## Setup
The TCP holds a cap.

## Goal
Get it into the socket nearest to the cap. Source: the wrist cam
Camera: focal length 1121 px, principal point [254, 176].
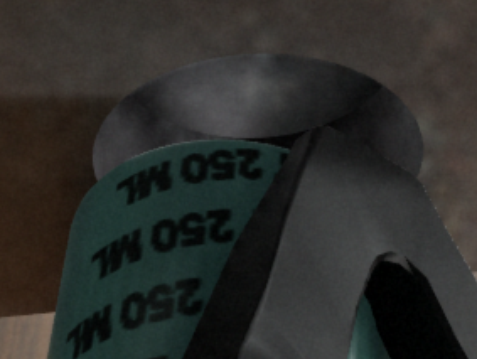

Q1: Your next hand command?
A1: Tilt the cap's back end 5 degrees right and 7 degrees farther from the camera, pivoting on its leading end. Shift the cap 2.8 mm right and 5.1 mm closer to the camera. Then slide it straight in.
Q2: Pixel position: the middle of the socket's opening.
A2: [258, 165]
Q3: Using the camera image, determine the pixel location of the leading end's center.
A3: [233, 244]
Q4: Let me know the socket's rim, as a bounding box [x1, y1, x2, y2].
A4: [92, 53, 423, 253]
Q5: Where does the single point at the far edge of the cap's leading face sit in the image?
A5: [236, 337]
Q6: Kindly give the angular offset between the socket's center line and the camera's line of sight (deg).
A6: 53 degrees
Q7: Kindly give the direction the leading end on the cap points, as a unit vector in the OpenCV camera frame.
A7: [0.06, -0.73, 0.68]
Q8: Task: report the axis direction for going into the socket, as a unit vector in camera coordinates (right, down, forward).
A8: [-0.03, -0.81, 0.59]
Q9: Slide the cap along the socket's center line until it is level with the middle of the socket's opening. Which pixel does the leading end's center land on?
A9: [232, 194]
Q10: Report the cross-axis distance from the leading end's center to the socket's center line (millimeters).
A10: 5.8 mm
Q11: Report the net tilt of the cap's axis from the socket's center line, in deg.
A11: 9 degrees
